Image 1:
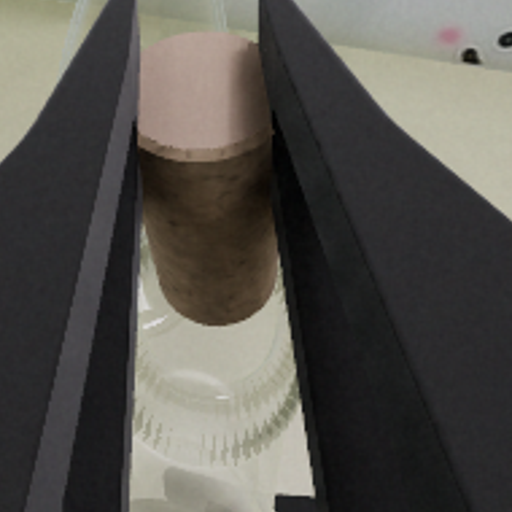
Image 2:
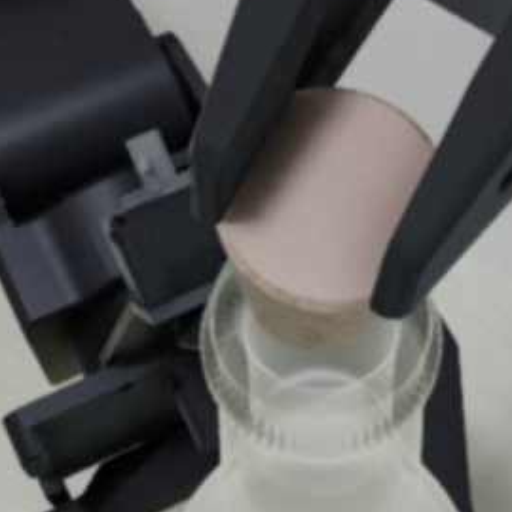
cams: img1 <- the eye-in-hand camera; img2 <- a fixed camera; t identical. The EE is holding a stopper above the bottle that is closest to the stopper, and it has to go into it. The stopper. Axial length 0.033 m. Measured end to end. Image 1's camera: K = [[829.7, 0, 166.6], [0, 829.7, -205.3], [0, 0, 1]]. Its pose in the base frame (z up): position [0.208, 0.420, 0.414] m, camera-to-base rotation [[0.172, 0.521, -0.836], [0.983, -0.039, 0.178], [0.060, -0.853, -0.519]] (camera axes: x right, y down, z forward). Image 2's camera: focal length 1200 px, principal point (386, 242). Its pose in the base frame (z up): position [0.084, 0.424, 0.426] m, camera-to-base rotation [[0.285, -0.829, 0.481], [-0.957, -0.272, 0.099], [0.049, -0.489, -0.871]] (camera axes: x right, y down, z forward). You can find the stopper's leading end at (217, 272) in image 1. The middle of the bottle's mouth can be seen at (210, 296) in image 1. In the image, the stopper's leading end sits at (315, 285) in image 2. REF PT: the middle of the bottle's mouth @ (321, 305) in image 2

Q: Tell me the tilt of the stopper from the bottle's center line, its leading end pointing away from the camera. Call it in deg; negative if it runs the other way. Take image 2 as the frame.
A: +12
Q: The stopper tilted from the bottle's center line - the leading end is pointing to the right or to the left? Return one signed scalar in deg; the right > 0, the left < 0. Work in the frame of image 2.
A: -3
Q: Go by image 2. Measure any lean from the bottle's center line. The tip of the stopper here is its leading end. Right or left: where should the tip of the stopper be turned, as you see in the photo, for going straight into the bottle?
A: right
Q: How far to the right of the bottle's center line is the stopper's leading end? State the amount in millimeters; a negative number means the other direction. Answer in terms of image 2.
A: -1
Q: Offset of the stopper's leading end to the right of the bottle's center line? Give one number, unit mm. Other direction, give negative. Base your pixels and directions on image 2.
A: -1
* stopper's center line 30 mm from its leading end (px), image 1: (203, 106)
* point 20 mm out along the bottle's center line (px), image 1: (223, 215)
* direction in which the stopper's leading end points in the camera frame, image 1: [0.09, 0.92, 0.38]
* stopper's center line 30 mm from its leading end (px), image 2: (330, 205)
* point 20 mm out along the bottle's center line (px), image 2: (322, 225)
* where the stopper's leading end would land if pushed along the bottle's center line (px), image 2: (316, 305)
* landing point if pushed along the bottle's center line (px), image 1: (214, 294)
